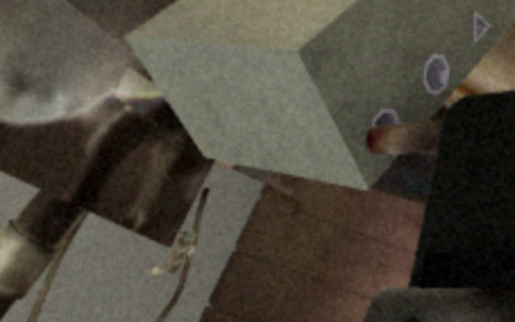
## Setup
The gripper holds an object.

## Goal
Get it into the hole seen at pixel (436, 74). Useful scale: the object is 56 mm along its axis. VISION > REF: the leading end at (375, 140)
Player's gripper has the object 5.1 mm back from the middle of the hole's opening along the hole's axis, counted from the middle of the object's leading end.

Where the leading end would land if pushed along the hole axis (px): (350, 136)
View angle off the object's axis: 52°
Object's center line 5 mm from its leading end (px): (403, 138)
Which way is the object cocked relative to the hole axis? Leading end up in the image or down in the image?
Down
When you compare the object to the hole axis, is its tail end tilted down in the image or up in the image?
Up
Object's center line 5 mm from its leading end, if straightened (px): (401, 144)
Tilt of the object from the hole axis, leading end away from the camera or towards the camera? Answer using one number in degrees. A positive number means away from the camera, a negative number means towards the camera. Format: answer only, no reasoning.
-4
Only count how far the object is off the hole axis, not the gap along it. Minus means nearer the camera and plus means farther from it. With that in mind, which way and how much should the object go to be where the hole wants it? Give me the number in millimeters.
+19 mm
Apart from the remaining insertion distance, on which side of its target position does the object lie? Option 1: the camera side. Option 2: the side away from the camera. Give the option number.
1
